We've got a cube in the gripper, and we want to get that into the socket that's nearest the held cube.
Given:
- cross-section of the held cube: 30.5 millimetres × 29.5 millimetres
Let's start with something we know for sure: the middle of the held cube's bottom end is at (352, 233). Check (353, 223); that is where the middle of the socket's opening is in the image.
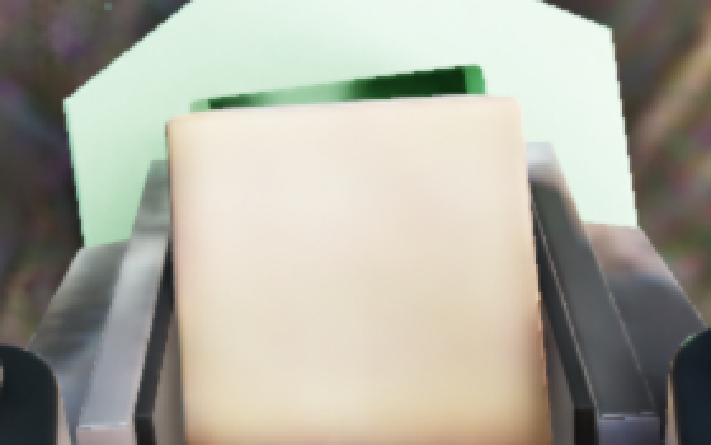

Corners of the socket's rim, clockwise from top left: (187, 101), (482, 62), (522, 349), (227, 380)
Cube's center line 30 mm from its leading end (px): (352, 276)
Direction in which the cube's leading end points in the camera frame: [0.12, 0.11, 0.99]
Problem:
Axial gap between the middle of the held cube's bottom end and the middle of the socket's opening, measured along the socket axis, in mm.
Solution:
Unclear from nearly end-on: about 0 to 9 mm. A look from the side would help.
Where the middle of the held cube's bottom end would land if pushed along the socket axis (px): (351, 227)
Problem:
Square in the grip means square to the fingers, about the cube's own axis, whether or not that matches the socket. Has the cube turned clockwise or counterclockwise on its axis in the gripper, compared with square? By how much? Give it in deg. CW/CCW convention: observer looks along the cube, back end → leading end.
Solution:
0°
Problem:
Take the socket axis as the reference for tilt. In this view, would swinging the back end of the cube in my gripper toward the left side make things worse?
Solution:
Yes
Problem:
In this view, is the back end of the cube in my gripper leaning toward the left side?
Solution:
Yes
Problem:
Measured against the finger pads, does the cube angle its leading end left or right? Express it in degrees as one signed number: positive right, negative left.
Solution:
0
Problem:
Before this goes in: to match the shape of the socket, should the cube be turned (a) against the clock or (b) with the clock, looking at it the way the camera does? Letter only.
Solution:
a
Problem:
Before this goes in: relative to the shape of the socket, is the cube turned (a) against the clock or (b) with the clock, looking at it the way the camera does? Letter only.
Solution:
b
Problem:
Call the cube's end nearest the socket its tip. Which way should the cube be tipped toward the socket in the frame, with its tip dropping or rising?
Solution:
rising
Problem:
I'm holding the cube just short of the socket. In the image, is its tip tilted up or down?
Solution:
Down
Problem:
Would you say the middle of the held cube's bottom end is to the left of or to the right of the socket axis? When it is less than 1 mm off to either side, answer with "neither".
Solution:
neither
